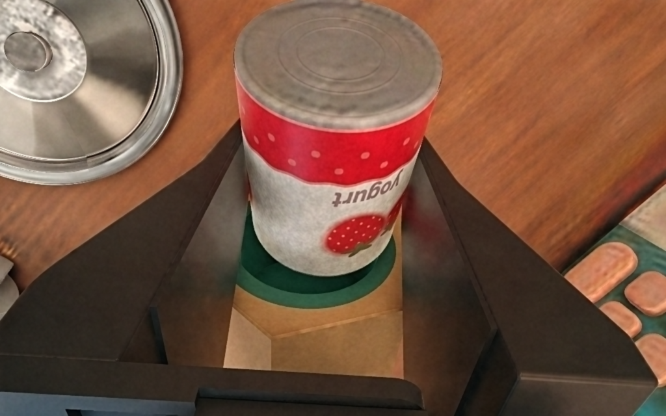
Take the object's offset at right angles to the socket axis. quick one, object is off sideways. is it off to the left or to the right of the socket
to the right

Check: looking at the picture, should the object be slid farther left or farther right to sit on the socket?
Farther left

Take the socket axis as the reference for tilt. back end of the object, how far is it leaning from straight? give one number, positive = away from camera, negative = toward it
-16°

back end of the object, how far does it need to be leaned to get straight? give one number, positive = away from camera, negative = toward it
+16°

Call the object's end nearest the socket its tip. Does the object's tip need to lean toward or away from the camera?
It needs to lean toward the camera.
